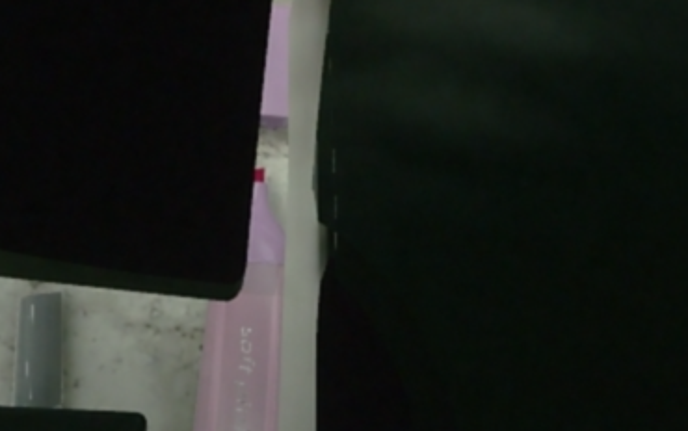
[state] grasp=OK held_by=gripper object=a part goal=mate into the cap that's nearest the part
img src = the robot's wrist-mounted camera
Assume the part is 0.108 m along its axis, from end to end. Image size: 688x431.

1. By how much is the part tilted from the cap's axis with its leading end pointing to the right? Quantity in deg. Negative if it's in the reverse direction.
0
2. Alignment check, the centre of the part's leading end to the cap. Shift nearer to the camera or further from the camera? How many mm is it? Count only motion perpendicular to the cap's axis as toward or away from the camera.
Can't tell exactly from this view: probably between 5.0 mm nearer and 6.0 mm further. I'd look again from closer, or from another side.
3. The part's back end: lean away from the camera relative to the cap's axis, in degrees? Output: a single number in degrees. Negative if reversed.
-3
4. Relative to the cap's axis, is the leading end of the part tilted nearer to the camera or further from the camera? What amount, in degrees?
Further, 3°
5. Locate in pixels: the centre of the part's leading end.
(259, 167)
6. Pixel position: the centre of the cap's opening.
(273, 121)
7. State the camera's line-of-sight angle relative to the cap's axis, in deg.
74°
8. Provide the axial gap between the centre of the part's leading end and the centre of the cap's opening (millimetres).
16.1 mm
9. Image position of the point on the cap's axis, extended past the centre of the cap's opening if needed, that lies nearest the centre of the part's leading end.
(271, 166)
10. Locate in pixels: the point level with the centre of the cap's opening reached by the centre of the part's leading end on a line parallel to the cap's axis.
(262, 122)
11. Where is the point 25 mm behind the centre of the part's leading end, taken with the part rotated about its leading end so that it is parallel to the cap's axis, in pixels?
(253, 242)
